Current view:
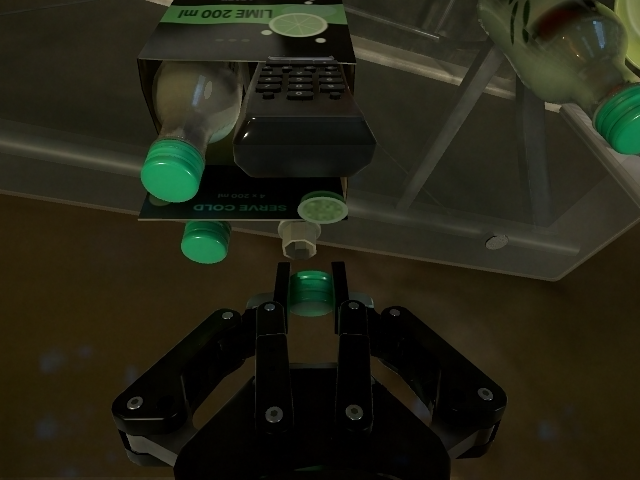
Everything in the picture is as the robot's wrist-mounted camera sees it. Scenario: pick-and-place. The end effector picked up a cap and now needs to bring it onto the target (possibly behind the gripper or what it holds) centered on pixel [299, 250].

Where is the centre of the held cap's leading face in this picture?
(310, 280)
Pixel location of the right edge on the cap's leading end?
(333, 280)
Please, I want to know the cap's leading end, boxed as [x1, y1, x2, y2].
[287, 270, 333, 289]
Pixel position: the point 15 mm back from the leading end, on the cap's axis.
(311, 306)
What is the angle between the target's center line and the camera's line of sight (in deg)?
52 deg
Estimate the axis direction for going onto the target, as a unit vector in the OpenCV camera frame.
[-0.03, -0.77, 0.64]
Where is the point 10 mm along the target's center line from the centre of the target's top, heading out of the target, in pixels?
(299, 264)
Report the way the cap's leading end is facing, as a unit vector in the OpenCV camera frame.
[-0.02, -0.85, 0.52]
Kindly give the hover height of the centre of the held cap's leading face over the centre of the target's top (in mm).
18.6 mm
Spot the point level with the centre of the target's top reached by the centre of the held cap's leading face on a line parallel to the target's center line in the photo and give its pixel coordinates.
(310, 253)
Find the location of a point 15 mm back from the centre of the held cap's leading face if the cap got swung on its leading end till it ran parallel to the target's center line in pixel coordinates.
(311, 304)
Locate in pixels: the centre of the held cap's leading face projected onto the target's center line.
(299, 277)
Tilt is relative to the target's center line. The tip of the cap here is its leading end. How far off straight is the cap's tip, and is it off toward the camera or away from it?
8°, toward the camera
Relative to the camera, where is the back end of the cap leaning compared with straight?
Away from the camera
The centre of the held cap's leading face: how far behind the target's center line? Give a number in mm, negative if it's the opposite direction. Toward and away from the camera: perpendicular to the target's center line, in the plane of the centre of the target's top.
+3.6
